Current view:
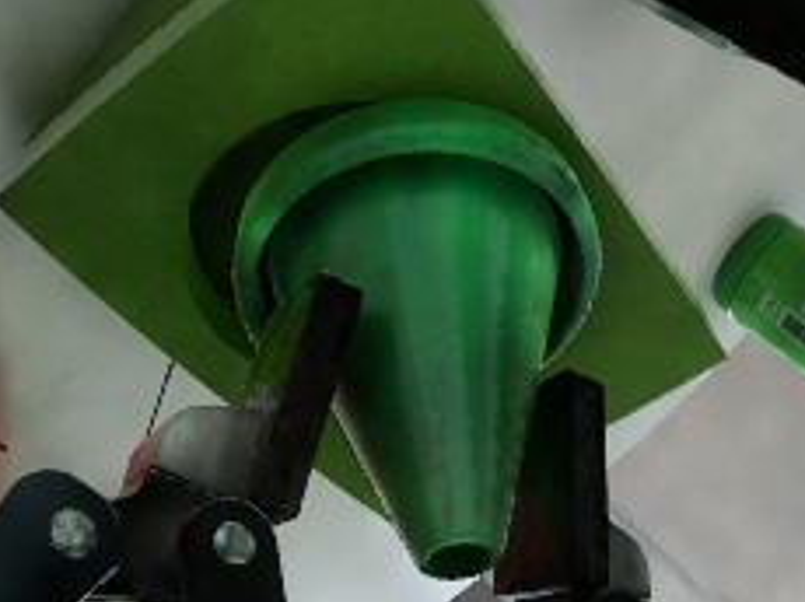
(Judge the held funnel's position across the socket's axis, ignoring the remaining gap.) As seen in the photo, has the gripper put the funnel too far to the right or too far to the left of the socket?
It has put it too far to the right.
